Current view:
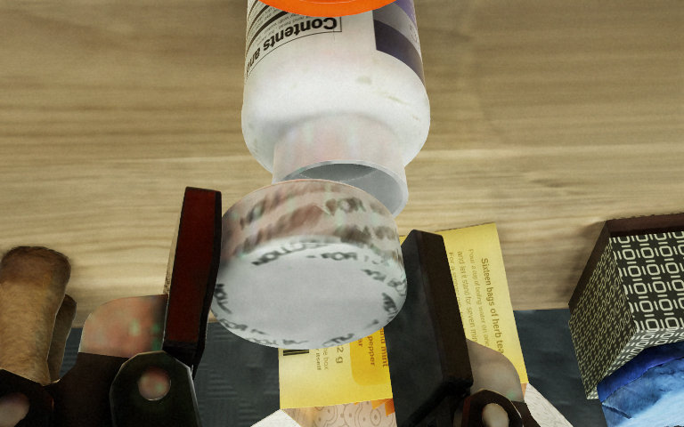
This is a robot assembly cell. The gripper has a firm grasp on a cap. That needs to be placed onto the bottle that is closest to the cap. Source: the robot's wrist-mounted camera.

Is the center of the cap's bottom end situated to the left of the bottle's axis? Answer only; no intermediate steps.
yes
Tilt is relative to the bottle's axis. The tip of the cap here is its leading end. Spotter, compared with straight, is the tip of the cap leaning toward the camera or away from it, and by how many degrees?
Away from the camera, 9°
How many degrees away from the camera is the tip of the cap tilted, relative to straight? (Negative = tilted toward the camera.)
9°
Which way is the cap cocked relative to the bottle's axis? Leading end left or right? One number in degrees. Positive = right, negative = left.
-1
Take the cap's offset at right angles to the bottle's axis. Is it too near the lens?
Yes
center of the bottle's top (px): [339, 201]
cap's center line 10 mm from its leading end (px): [308, 274]
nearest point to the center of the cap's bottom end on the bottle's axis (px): [341, 241]
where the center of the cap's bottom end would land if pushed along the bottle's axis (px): [306, 196]
